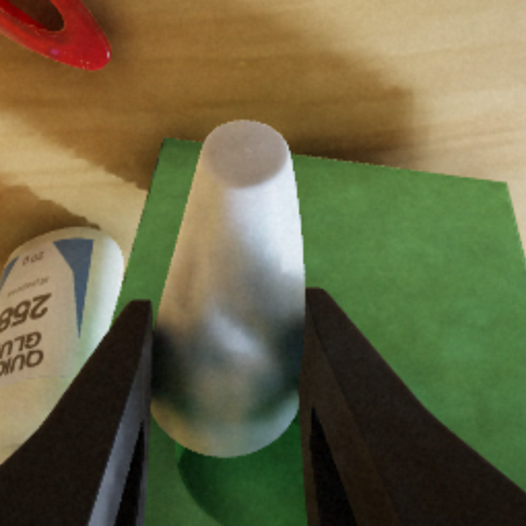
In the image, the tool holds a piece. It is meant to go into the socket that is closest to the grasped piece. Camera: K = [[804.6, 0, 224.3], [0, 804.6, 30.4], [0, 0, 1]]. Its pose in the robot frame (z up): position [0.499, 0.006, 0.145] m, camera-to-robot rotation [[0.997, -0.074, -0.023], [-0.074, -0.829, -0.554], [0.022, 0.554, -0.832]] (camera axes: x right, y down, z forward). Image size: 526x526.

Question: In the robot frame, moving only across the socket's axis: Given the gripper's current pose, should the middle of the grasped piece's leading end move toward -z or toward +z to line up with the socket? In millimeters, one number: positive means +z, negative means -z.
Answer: 0
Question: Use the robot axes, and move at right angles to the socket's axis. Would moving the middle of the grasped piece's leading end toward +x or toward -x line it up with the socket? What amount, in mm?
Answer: 8 mm +x
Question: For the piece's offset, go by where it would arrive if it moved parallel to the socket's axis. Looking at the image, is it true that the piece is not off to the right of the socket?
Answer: Yes
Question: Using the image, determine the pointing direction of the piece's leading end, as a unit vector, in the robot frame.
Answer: [-0.11, -0.97, -0.20]
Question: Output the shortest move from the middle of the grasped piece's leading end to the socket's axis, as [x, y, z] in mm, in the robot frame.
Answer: [8.0, -1.1, 0.4]
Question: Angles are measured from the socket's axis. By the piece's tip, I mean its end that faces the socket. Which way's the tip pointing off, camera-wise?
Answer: Away from the camera.
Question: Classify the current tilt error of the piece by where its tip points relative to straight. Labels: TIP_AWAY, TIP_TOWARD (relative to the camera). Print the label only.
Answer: TIP_AWAY
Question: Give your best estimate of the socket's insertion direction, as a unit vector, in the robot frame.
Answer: [-0.14, -0.99, 0.00]
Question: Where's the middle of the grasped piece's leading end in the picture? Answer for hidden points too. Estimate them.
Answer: [223, 379]
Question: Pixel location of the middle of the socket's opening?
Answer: [266, 446]
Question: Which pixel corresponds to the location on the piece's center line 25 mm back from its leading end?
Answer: [231, 300]
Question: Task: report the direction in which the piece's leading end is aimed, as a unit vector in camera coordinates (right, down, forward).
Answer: [-0.04, 0.71, 0.71]
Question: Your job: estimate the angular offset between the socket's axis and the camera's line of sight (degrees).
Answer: 30
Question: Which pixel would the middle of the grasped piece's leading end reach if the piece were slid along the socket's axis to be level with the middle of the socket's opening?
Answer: [216, 443]
